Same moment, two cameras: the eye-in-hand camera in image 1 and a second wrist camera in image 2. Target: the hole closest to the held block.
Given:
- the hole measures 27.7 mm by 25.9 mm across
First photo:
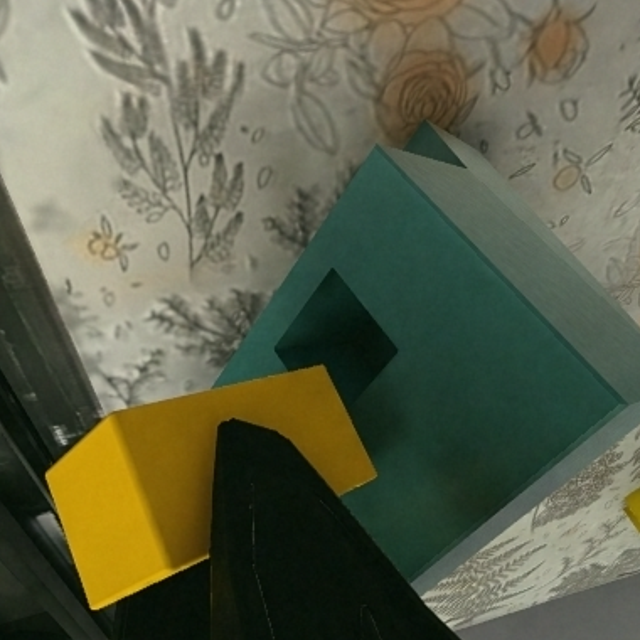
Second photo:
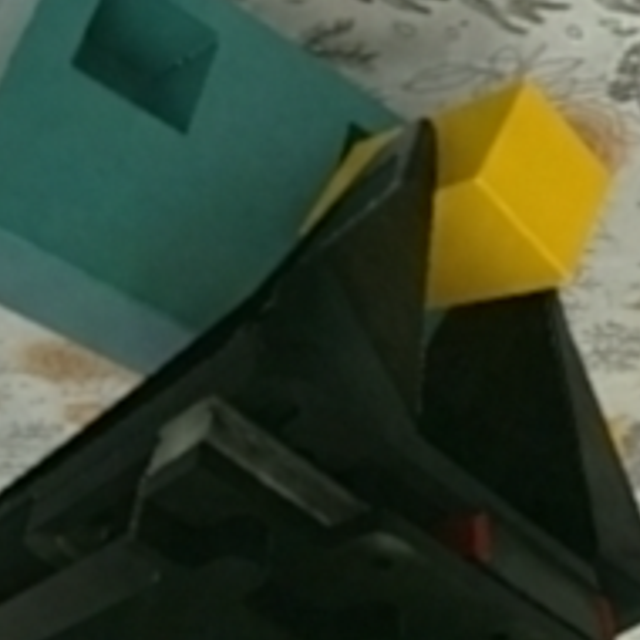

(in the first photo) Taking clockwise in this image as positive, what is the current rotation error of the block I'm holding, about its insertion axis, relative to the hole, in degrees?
+15°
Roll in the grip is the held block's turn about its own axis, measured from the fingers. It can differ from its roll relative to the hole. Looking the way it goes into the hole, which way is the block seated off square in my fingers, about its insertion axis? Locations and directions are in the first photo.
Clockwise
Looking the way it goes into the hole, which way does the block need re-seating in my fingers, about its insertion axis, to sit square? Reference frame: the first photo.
Counterclockwise
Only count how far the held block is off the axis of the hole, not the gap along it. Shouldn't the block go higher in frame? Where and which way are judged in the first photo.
Yes
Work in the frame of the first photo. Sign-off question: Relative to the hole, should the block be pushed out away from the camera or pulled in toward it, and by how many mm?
Out away from the camera, 1 mm
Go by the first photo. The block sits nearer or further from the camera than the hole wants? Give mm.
Nearer, 1 mm.
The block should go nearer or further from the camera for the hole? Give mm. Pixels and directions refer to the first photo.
Further, 1 mm.
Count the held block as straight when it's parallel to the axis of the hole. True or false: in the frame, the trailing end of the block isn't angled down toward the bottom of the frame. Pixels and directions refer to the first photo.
False
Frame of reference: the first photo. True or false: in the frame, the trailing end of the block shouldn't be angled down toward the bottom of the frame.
True
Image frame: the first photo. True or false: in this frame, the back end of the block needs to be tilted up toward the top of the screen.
True
